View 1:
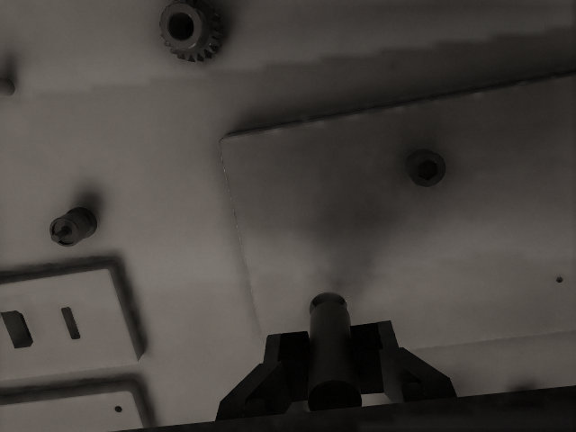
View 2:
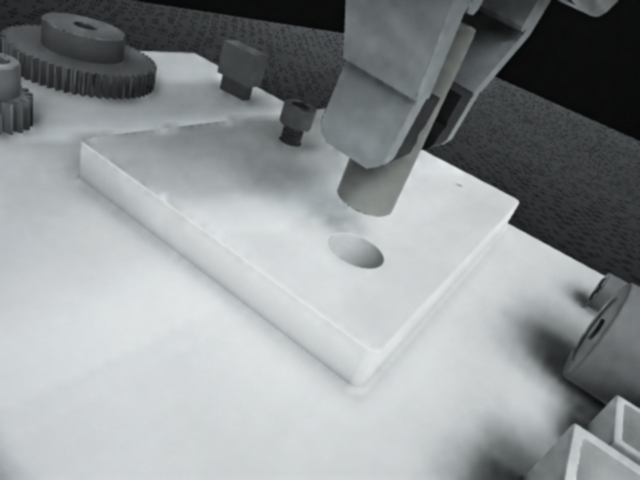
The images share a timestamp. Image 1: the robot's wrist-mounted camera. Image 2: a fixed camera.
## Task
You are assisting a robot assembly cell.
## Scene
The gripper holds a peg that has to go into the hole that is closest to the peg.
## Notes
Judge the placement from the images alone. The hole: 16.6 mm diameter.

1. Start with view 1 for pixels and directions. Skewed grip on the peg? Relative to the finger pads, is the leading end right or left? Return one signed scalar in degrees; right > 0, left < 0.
0
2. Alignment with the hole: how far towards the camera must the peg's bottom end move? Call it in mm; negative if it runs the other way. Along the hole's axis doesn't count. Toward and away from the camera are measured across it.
-4
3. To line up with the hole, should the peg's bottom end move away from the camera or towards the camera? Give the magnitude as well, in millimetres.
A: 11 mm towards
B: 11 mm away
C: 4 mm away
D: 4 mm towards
C
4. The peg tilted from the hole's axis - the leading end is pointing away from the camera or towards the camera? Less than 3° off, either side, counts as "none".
none
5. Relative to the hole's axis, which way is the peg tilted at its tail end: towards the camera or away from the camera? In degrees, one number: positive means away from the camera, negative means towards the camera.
0
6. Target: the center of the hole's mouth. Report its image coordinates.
(328, 309)
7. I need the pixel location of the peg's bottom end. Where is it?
(329, 318)
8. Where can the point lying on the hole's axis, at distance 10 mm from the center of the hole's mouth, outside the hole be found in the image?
(329, 321)
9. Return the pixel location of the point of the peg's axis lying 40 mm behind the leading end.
(333, 384)
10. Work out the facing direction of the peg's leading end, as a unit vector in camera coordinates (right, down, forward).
[0.06, -0.30, 0.95]
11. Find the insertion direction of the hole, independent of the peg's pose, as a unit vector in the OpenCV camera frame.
[0.06, -0.29, 0.95]
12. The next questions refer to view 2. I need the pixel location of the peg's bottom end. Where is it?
(364, 201)
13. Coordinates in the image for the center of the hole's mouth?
(356, 249)
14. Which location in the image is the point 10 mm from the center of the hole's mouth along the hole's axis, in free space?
(368, 220)
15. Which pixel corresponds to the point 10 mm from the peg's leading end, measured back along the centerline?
(377, 169)
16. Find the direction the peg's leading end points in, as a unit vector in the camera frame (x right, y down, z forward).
[-0.32, 0.81, 0.50]
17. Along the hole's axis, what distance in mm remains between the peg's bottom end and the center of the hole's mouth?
14 mm
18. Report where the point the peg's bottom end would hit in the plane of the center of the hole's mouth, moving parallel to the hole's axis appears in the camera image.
(347, 242)
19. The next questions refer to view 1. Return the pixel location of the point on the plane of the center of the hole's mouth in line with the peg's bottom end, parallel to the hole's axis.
(329, 302)
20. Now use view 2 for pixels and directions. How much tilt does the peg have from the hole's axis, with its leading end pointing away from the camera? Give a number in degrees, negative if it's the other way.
0
